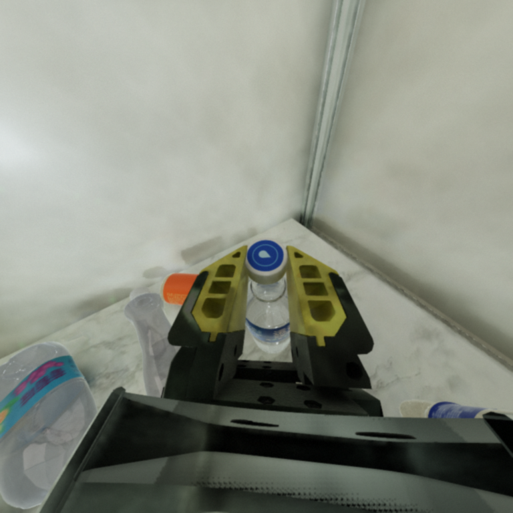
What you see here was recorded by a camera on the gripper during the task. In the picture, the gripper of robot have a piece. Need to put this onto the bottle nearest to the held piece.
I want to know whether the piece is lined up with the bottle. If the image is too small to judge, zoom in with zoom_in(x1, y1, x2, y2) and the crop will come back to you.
zoom_in(210, 210, 310, 310)
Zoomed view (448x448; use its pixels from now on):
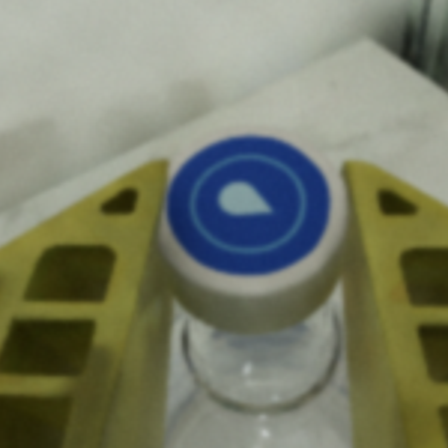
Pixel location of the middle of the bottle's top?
(257, 294)
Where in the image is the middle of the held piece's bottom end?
(251, 248)
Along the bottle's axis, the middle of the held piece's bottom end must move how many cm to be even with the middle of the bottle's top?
1.0 cm
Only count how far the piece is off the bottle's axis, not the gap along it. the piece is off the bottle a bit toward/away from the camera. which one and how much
away, 3 mm
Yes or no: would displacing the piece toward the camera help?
Yes
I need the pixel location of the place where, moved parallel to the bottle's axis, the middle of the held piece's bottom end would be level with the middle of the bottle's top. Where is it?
(254, 281)
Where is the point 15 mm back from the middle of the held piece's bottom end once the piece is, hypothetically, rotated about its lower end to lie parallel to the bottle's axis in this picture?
(246, 189)
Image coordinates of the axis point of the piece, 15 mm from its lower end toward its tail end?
(247, 202)
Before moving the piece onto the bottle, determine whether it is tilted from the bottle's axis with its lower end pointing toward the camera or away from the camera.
Away
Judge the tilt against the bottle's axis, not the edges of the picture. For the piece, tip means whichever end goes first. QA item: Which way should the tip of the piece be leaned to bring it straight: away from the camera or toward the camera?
The tip should be leaned 10° toward the camera.
